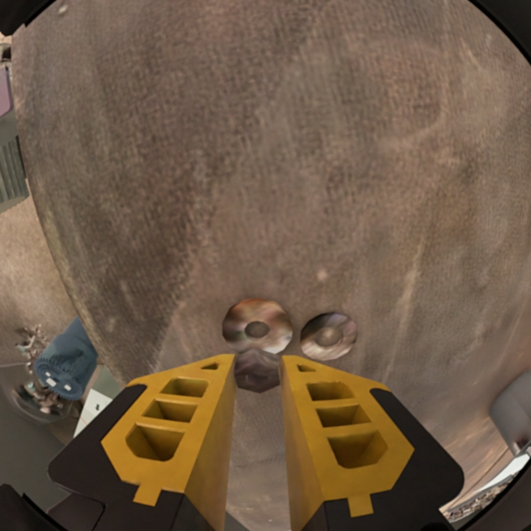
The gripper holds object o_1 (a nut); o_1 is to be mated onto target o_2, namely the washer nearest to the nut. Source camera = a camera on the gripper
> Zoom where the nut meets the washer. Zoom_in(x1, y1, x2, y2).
zoom_in(200, 260, 350, 410)
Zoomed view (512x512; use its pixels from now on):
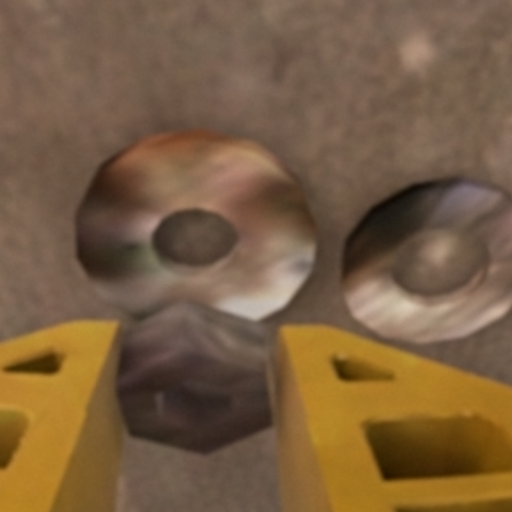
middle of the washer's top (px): (195, 244)
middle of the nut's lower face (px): (196, 356)
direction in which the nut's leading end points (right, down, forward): [0.00, -0.47, 0.88]
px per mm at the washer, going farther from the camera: 6.5
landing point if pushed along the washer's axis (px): (195, 246)
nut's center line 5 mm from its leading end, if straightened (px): (196, 389)

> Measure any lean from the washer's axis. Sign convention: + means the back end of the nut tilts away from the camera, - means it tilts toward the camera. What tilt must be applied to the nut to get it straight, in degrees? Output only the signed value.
-5

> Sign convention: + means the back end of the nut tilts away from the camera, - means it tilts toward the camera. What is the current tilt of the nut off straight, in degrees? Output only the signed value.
+5
